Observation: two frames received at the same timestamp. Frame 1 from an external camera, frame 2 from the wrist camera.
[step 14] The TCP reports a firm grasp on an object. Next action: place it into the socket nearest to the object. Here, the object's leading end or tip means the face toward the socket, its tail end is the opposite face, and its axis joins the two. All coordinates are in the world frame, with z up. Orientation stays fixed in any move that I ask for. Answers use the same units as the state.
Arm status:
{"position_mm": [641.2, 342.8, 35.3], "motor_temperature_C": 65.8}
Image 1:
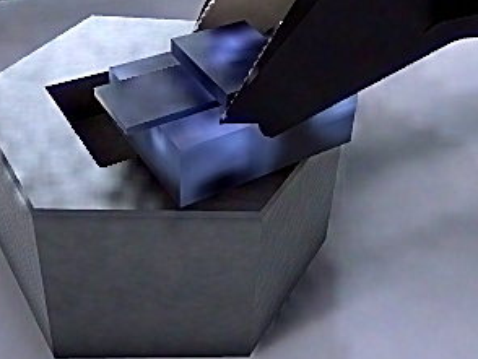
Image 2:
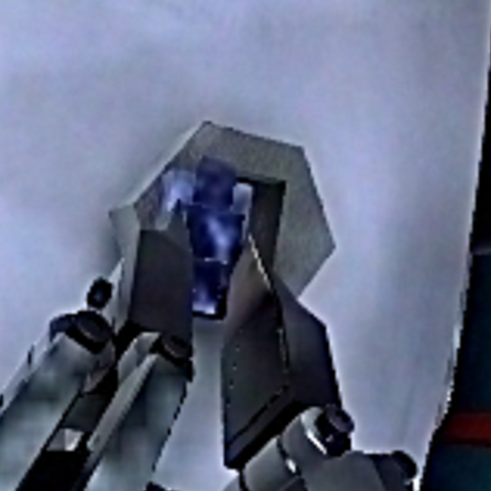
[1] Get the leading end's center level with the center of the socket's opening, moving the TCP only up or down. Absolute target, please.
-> [641.2, 342.8, 34.9]
